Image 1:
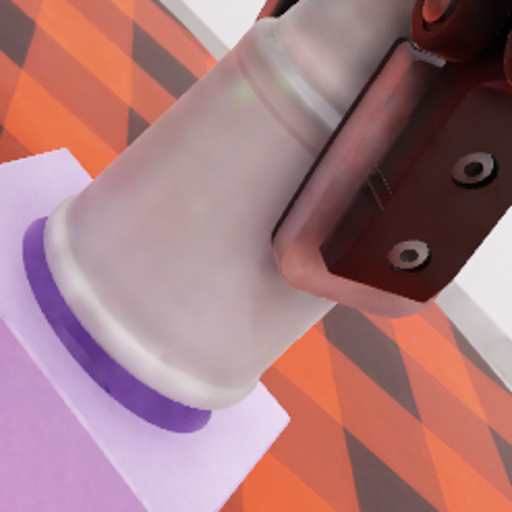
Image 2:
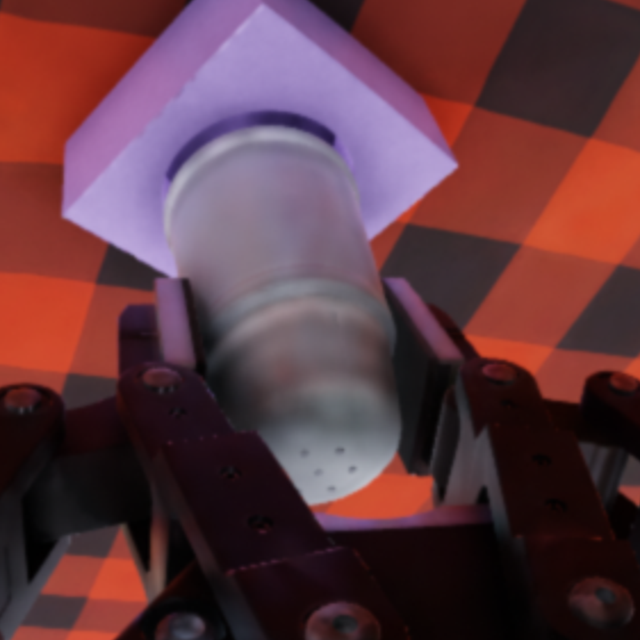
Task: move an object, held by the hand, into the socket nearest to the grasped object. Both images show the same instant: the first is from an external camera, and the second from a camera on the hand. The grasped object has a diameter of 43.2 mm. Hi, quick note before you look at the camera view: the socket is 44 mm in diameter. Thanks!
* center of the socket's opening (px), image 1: (119, 318)
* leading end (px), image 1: (144, 302)
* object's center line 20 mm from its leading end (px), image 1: (225, 226)
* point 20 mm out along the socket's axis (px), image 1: (205, 248)
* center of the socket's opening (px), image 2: (259, 193)
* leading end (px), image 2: (261, 210)
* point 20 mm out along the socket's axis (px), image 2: (273, 253)
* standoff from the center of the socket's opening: 0.0056 m
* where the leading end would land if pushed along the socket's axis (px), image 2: (257, 194)
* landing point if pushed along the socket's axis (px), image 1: (121, 321)

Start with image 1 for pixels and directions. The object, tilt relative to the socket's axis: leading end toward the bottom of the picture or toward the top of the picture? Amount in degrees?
down, 4°

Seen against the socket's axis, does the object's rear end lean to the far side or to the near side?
near side

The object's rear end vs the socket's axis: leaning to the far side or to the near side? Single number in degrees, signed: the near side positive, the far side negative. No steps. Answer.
+4
